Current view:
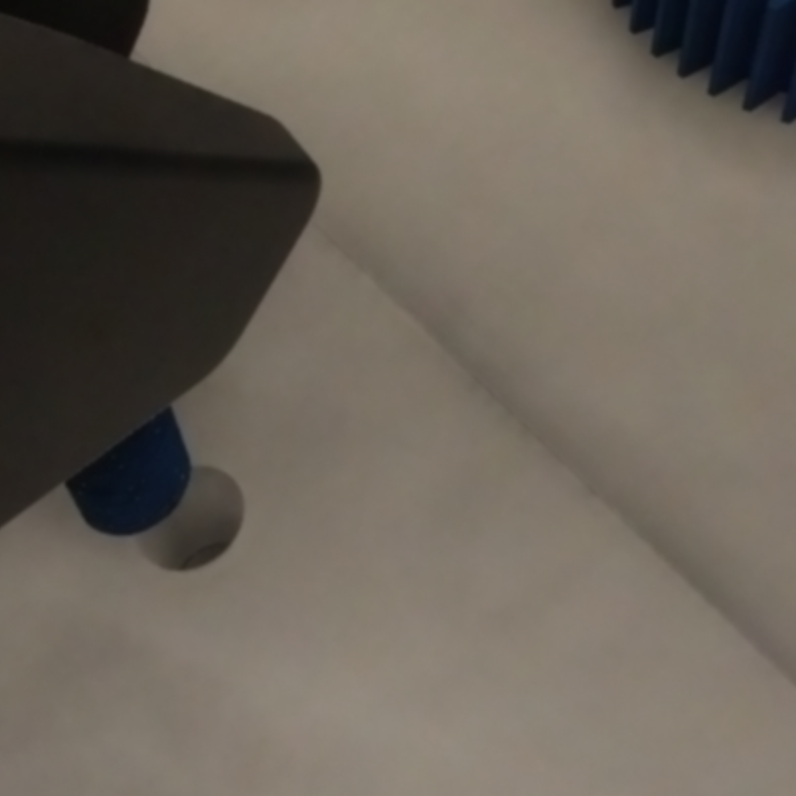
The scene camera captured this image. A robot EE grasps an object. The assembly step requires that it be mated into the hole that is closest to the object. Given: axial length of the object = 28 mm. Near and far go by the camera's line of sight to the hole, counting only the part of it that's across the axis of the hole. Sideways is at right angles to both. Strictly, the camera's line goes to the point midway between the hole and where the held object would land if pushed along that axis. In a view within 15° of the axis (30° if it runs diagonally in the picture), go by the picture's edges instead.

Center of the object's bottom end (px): (133, 482)
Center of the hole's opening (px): (187, 517)
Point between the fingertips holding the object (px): (163, 166)
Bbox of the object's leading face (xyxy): [76, 428, 192, 536]
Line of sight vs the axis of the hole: 31 degrees
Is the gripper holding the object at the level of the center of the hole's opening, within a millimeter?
No
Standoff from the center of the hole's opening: 0.0162 m
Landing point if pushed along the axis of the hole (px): (183, 582)
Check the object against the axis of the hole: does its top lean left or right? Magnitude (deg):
Right, 2 degrees
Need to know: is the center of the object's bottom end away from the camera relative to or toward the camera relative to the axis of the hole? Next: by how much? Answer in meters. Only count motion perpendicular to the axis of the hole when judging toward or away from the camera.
Toward, 0.0051 m
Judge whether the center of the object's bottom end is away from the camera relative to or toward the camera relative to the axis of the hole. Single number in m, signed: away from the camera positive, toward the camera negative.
-0.0051
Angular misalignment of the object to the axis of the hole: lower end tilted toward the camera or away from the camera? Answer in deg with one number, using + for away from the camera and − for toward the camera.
-2
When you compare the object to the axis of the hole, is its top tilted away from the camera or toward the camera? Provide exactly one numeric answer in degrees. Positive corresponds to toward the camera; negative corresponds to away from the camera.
-2
